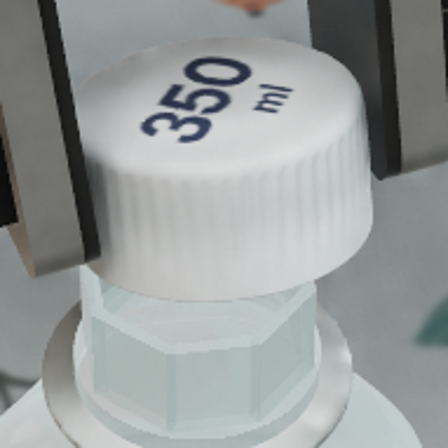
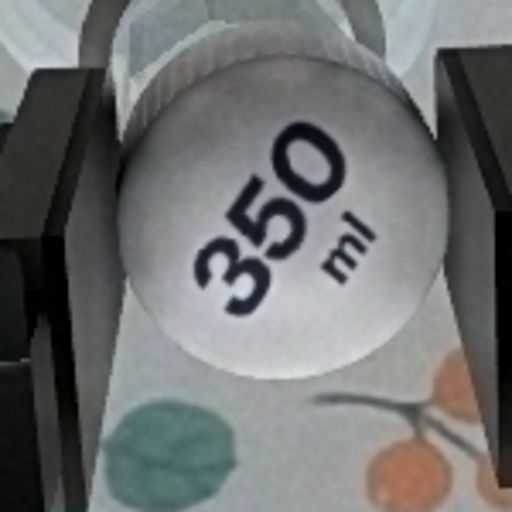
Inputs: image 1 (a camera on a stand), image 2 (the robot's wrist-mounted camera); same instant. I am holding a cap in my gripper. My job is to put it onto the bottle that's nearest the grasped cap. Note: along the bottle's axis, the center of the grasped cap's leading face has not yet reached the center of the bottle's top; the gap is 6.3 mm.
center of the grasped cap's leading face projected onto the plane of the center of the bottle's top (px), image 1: (224, 273)

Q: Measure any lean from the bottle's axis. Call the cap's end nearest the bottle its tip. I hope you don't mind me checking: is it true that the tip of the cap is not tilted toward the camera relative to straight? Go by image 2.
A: Yes

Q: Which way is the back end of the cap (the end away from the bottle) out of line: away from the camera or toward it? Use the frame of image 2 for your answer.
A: Toward it
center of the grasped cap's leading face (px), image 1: (224, 228)
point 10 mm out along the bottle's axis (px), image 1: (196, 197)
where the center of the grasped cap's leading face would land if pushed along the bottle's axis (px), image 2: (268, 137)
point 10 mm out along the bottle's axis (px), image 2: (250, 184)
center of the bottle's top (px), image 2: (242, 128)
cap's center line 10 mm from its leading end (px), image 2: (282, 206)
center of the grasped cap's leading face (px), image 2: (274, 172)
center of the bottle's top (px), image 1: (196, 270)
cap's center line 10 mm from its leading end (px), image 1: (215, 138)

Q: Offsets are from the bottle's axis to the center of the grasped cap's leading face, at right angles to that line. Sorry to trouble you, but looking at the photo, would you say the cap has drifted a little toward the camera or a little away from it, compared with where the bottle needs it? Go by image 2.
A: away

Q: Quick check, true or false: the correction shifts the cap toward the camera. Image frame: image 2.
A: True

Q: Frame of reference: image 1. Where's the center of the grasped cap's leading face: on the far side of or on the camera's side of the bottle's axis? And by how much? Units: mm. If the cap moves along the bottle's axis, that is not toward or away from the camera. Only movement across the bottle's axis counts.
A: camera's side, 0.5 mm

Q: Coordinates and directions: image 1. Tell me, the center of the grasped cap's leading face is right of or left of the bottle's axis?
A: right

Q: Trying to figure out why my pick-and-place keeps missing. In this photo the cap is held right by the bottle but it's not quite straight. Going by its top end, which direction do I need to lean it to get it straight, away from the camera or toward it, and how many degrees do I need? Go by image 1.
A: Toward the camera, 14°
